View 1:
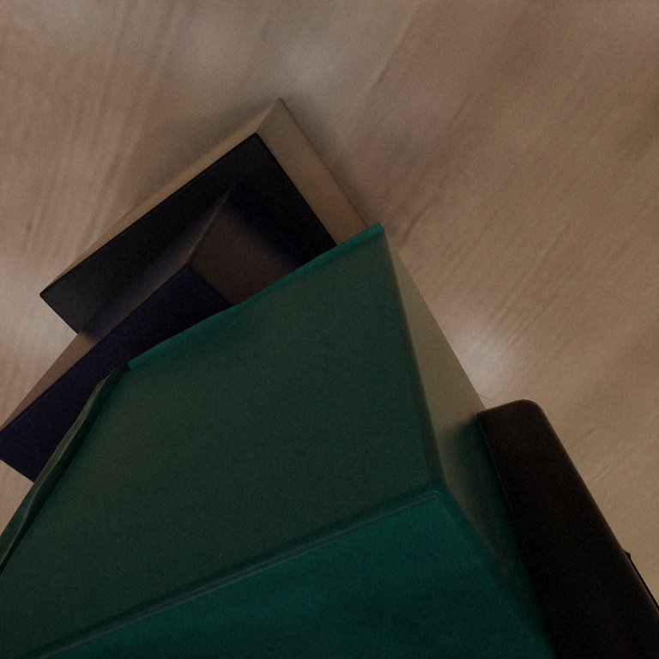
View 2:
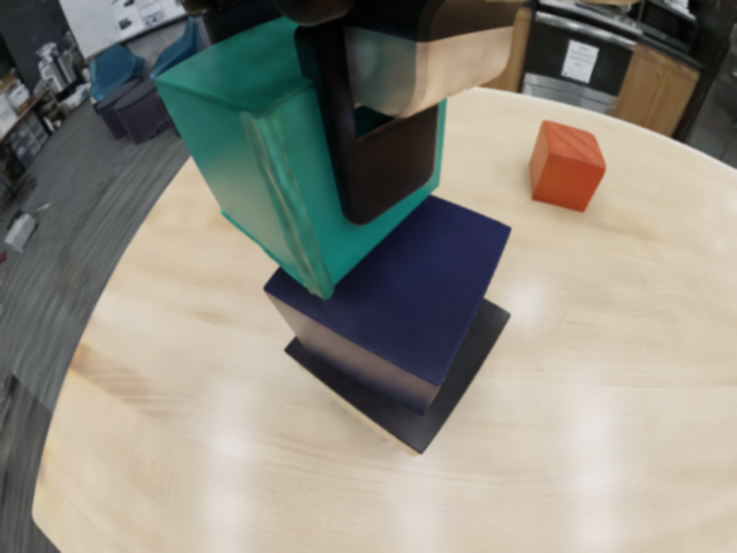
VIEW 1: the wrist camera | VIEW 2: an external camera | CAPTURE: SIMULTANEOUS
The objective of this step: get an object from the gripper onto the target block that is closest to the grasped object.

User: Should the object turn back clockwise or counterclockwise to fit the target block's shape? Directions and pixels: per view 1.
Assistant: counterclockwise

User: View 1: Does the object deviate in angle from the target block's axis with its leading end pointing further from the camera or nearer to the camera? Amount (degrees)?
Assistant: 0°

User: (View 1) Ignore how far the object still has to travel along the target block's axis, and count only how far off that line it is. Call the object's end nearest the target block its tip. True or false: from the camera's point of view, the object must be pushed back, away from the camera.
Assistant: True

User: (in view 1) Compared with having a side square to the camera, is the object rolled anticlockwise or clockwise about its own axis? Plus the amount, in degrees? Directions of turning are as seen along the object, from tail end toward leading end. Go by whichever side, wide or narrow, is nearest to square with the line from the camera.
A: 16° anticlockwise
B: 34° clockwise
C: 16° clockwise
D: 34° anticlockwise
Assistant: D

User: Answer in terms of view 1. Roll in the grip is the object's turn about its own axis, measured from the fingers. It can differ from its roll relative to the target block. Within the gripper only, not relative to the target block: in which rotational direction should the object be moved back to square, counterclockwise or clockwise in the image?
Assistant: Clockwise

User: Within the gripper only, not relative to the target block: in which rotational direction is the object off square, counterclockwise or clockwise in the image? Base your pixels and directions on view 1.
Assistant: Counterclockwise

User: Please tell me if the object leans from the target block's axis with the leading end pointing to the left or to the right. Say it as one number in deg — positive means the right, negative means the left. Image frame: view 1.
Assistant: 0

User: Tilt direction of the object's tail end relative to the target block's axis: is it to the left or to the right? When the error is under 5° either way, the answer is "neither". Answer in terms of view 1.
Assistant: neither
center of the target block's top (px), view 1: (195, 461)
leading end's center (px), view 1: (316, 425)
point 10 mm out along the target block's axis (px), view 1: (181, 506)
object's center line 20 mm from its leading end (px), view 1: (310, 531)
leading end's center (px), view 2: (325, 198)
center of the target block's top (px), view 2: (393, 254)
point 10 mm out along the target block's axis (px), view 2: (393, 228)
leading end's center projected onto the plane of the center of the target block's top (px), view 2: (329, 213)
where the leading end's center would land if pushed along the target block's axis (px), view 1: (317, 401)

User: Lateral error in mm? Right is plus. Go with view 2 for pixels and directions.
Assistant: -15 mm
